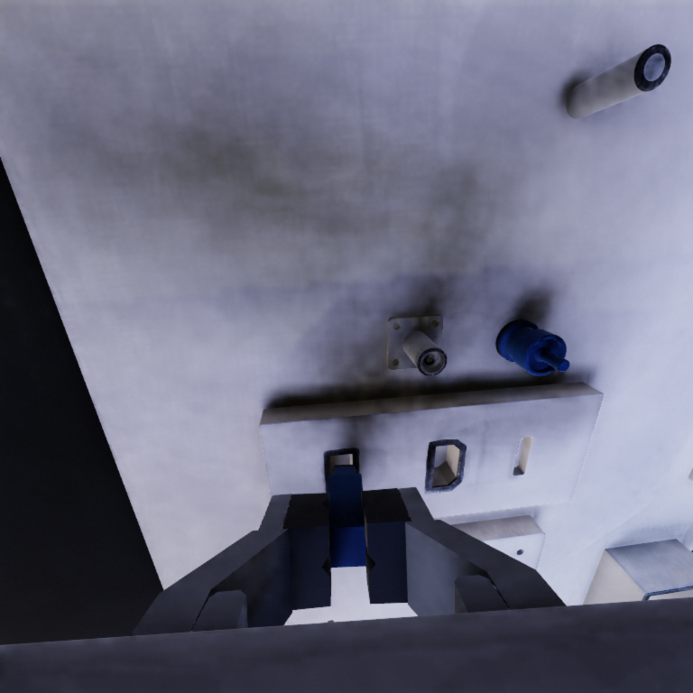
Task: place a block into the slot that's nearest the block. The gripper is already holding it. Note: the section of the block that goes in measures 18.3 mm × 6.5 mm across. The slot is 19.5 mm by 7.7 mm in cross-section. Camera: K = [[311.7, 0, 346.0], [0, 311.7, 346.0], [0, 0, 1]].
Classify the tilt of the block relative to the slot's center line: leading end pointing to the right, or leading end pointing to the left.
Right
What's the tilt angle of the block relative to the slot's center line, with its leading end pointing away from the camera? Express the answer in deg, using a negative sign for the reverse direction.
20
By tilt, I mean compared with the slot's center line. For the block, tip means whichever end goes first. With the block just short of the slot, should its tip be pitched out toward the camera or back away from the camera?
Out toward the camera
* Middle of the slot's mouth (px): (342, 477)
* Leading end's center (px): (345, 492)
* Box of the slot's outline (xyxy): [329, 453, 354, 500]
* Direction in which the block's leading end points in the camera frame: [-0.02, -0.02, 1.00]
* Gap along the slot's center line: 6.8 mm
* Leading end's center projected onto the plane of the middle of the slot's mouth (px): (343, 477)
